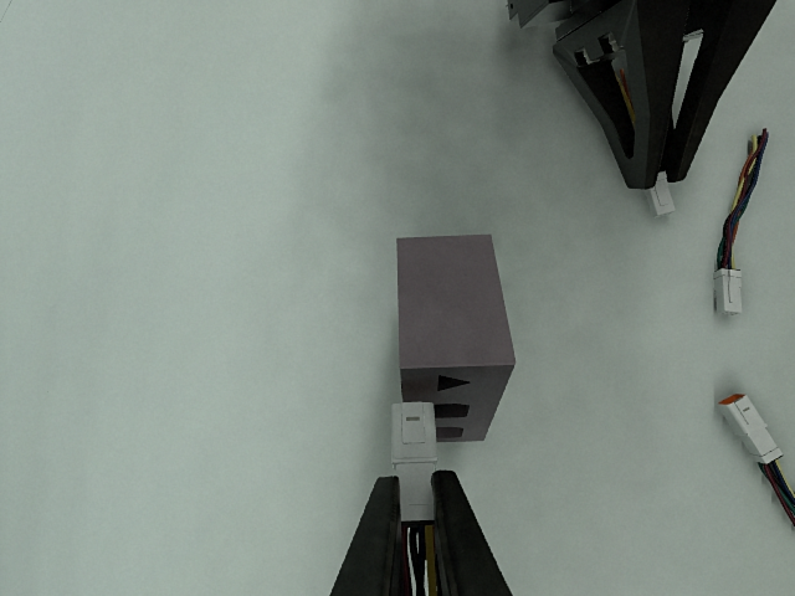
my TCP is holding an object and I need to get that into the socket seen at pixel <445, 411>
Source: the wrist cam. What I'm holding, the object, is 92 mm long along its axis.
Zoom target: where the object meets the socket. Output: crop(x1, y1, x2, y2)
crop(240, 276, 560, 596)
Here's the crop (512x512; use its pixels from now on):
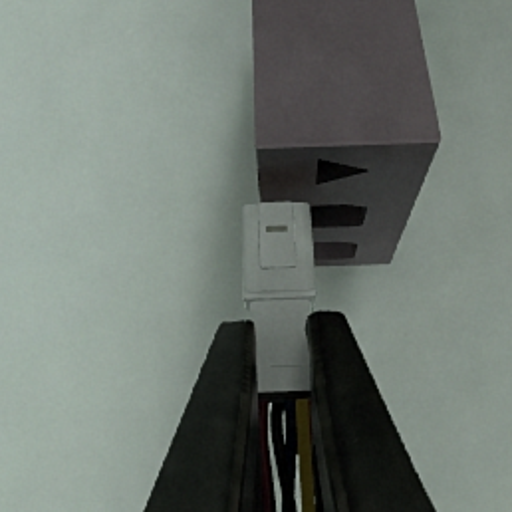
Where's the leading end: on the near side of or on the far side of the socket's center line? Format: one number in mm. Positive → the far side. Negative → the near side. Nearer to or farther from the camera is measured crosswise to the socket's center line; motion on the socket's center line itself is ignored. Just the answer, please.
-17.2
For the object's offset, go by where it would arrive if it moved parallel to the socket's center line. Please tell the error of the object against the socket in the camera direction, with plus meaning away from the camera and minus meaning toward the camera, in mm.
-17.2 mm
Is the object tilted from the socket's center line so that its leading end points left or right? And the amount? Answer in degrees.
0°
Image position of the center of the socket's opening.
(328, 216)
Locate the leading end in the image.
(275, 210)
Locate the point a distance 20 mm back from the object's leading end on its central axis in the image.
(282, 346)
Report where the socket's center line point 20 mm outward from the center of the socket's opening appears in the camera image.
(338, 333)
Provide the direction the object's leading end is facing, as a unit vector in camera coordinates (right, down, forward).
[-0.03, -0.83, 0.56]
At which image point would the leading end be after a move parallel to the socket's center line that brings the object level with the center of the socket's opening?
(274, 181)
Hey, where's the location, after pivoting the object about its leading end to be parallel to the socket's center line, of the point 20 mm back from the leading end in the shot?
(280, 346)
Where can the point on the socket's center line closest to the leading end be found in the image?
(331, 243)
